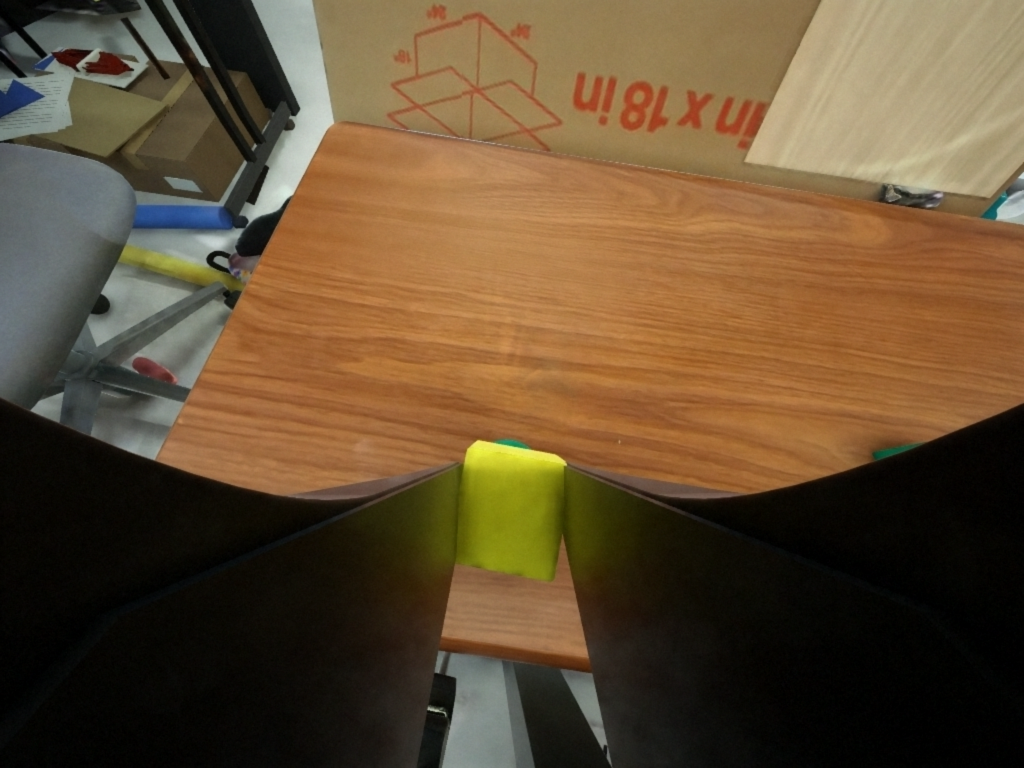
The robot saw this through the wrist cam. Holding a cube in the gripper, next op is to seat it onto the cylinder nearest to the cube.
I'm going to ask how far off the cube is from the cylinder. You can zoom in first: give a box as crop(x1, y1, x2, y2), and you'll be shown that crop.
crop(410, 370, 610, 570)
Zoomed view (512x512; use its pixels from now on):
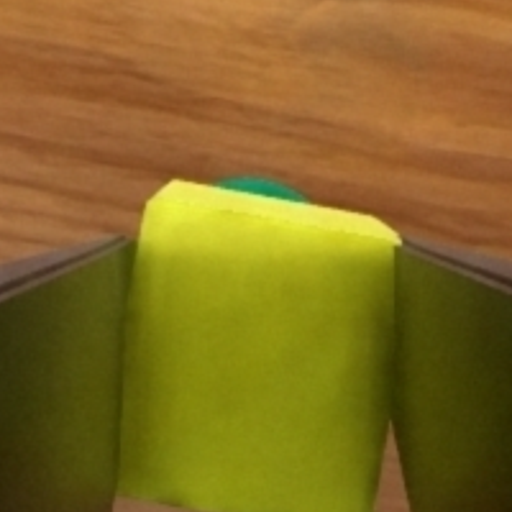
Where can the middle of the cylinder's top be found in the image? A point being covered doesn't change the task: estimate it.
x=246, y=279
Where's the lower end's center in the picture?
x=253, y=309
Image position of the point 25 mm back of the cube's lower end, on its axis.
x=252, y=360
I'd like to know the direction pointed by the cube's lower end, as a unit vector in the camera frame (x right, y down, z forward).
[-0.01, 0.09, 1.00]
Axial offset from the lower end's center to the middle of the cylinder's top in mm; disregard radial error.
Can't tell exactly from nearly end-on: roughly 4 to 18 mm. A look from the side would settle it.
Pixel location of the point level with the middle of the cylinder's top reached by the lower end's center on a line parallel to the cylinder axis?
x=250, y=313
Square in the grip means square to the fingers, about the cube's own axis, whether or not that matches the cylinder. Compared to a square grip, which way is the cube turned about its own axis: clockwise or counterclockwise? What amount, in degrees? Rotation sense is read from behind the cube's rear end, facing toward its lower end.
Clockwise, 11.2 degrees
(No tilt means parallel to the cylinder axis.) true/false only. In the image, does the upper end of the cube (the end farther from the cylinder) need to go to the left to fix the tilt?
false
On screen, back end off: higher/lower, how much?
Lower, 17.0°
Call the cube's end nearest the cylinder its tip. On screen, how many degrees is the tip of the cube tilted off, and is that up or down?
17.0°, up
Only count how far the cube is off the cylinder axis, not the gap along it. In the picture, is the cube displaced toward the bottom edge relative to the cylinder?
Yes
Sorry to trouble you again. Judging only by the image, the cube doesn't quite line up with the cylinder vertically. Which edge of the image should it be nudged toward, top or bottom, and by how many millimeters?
Top, 4.6 mm
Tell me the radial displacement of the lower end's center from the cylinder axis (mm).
4.6 mm
